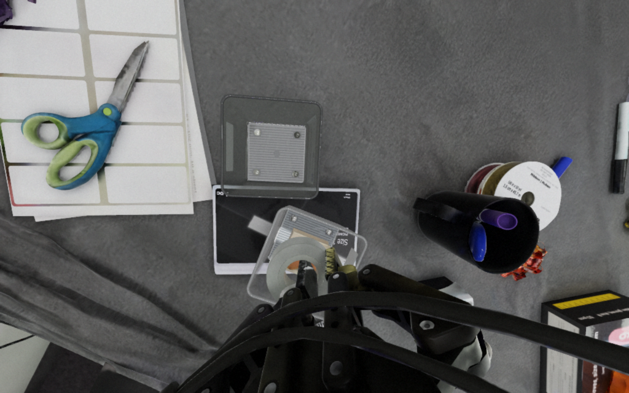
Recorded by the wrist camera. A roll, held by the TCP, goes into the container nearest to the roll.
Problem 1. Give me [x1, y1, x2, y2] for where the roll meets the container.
[210, 120, 430, 340]
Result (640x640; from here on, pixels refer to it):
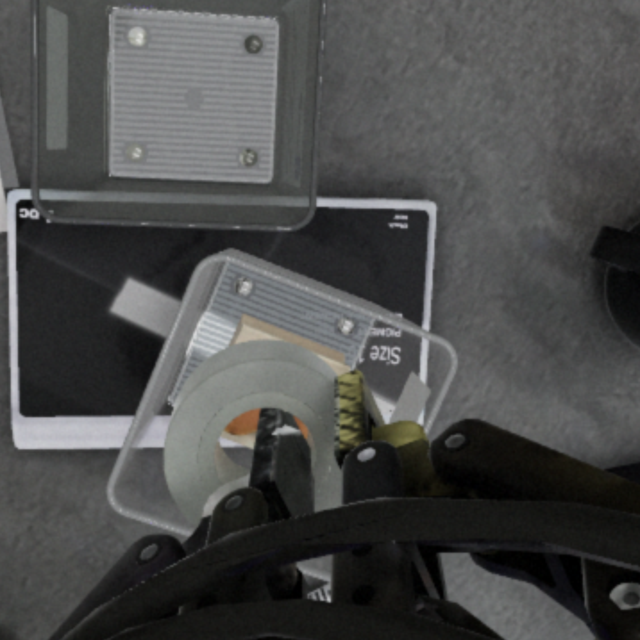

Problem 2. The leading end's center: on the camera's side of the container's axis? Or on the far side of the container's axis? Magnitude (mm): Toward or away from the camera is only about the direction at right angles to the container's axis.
16 mm to the camera's side

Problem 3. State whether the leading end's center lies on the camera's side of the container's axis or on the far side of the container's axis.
camera's side

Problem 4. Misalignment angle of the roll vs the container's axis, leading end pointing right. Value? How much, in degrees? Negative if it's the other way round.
+0.2

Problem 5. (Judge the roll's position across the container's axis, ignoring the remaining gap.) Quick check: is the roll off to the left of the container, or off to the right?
It's off to the left.

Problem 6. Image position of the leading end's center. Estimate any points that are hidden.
(263, 427)

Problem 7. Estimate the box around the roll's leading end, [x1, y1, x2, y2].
[170, 338, 353, 513]

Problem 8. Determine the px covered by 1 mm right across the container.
2.9

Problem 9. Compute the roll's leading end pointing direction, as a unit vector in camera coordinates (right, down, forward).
[-0.09, -0.10, 0.99]

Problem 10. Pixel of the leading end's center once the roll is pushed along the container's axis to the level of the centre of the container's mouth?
(259, 385)
